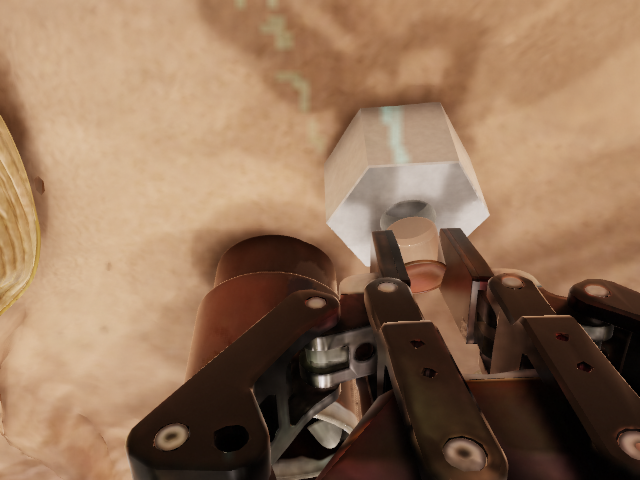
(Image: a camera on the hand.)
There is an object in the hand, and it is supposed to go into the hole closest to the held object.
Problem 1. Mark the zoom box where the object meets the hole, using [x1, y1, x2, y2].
[340, 180, 470, 310]
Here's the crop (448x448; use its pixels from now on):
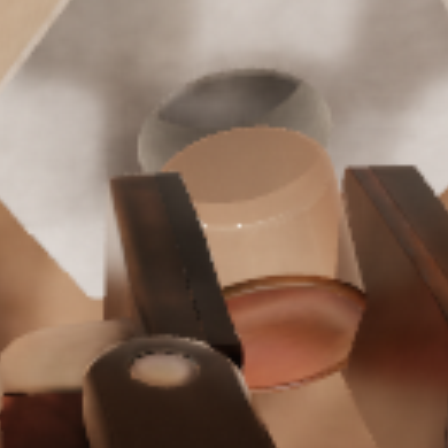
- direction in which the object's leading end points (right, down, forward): [-0.04, -0.80, 0.59]
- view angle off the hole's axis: 46 deg
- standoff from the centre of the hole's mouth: 5.8 mm
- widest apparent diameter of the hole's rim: 196 px
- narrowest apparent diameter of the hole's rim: 131 px
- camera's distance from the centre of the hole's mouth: 18.3 cm

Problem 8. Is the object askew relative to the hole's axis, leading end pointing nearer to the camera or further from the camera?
nearer
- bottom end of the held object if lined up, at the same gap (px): (241,178)
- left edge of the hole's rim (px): (138,157)
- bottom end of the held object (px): (241,178)
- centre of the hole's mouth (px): (233,138)
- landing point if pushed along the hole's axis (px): (233,138)
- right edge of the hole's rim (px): (331,119)
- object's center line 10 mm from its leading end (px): (256,259)
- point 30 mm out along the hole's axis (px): (278,368)
